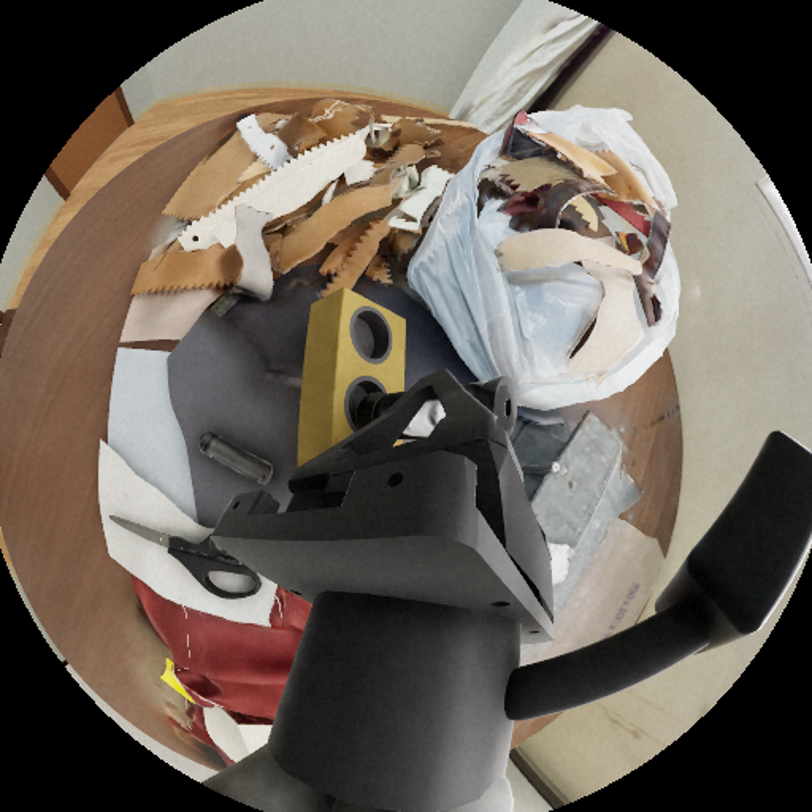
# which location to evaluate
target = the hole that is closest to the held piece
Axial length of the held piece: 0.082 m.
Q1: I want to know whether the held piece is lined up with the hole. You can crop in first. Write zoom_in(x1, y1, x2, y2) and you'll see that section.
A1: zoom_in(310, 280, 550, 520)
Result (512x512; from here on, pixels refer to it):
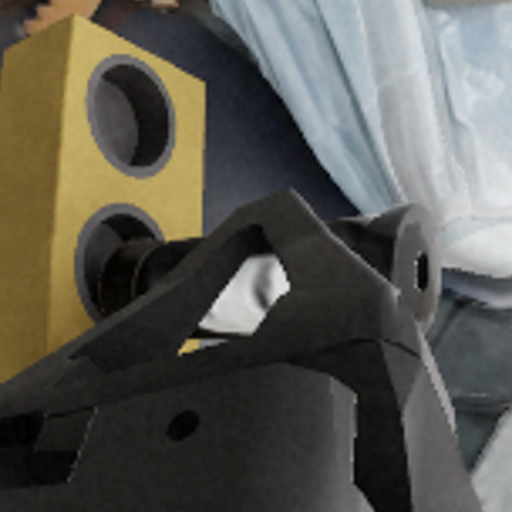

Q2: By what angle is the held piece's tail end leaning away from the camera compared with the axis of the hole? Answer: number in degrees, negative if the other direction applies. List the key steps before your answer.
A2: If it were straight, the held piece would be seen about 46° from end-on
It's seen about 42° from end-on
Its tail end leans 46 - 42 = 4° towards the camera, so its leading end points away from the camera
=> -4

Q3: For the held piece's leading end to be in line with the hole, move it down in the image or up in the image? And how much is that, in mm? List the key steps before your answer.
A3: Leading end at (137, 292), hole at (126, 269)
Gap along the axis ≈ 3.7 mm
Pushed straight in, it lands at (127, 292)
Its miss has a component of 23.4 px down in the image
Scale that way ≈ 3.63 px/mm
Offset = 23.4 / 3.63 = 6.4 mm
=> 6.4 mm up

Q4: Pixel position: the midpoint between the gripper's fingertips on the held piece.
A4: (297, 256)

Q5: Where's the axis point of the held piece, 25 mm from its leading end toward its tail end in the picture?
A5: (205, 288)

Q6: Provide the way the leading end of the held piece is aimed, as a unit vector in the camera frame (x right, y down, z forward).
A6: [-0.74, 0.07, 0.67]

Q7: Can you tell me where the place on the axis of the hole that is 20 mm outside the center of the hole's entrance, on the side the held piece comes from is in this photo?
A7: (181, 263)

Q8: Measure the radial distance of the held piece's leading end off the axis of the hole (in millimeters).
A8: 6.5
